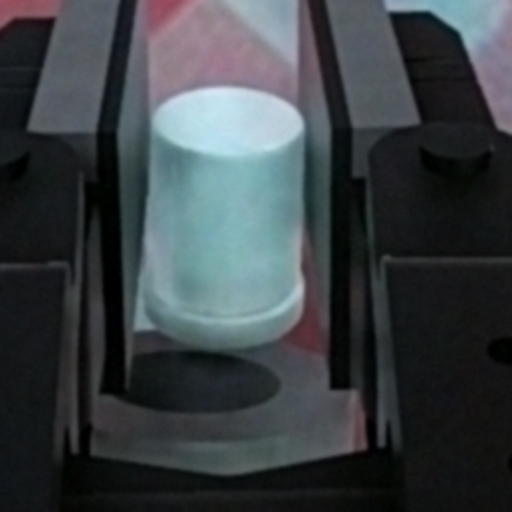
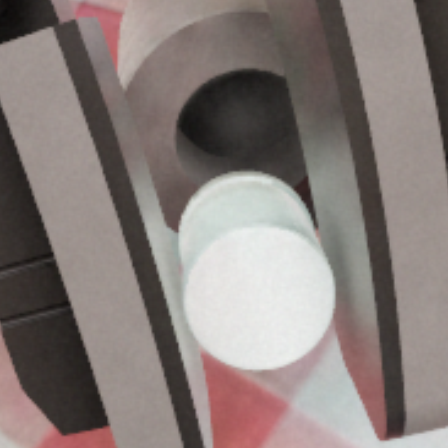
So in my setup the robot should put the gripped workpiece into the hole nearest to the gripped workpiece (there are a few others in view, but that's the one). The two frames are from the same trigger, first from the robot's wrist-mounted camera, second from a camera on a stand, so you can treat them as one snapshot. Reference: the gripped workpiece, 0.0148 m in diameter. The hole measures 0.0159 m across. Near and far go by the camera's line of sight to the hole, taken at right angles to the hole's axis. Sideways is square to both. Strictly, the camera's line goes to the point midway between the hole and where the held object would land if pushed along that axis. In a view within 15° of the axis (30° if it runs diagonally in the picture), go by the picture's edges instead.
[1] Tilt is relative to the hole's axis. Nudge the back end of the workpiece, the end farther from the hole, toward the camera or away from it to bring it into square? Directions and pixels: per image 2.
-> Away from it
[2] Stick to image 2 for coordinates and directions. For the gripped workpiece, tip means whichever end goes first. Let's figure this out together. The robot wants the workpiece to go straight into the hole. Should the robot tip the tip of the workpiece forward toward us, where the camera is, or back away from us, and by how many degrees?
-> Forward toward us, 16 degrees.
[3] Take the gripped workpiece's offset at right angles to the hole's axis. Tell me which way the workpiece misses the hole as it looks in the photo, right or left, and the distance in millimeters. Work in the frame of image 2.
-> Left, 2.8 millimeters
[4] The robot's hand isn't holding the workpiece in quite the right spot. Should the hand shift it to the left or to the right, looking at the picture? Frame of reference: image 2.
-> It should shift it to the right.
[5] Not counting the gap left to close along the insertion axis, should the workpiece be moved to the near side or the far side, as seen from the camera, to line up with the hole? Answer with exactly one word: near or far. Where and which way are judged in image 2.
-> near
